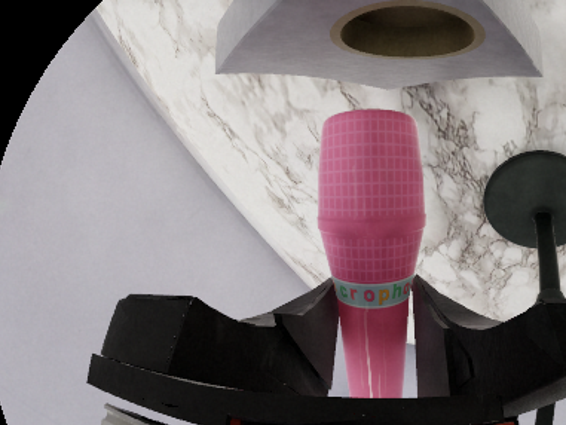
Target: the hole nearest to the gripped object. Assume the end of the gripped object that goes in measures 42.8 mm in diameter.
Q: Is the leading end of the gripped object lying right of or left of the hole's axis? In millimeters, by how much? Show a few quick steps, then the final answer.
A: Leading end at (369, 117), hole at (407, 36)
Gap along the axis ≈ 25.9 mm
Pushed straight in, it lands at (368, 63)
Its miss has a component of 39.4 px left
Scale that way ≈ 2.68 px/mm
Offset = 39.4 / 2.68 = 14.7 mm
So: left, 14.7 mm

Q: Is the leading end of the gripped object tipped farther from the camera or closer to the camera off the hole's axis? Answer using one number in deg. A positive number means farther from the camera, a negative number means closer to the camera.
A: 4

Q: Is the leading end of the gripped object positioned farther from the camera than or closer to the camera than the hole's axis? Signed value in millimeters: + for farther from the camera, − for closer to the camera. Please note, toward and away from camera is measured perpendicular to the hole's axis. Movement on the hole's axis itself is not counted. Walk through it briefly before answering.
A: Leading end at (369, 117), hole at (407, 36)
Gap along the axis ≈ 25.9 mm
Pushed straight in, it lands at (368, 63)
Its miss has a component of 26.4 px farther from the camera
Scale that way ≈ 0.9 px/mm
Offset = 26.4 / 0.9 = 29.3 mm
So: 29.3

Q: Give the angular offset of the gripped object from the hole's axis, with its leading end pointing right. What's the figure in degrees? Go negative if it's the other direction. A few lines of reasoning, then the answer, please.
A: Leading end at (369, 117)
50 mm back along its center line: (371, 230)
If it were straight, that would be at (372, 228)
The difference has a component of 0.2 px right
At about 2.21 px/mm, that's 0.2 / 2.21 = 0.1 mm
Its rear end leans asin(0.1 / 50) = 0° that way
So: 0
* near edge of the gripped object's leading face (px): (366, 107)
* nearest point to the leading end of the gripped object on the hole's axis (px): (409, 105)
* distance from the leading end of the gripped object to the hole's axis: 32.9 mm
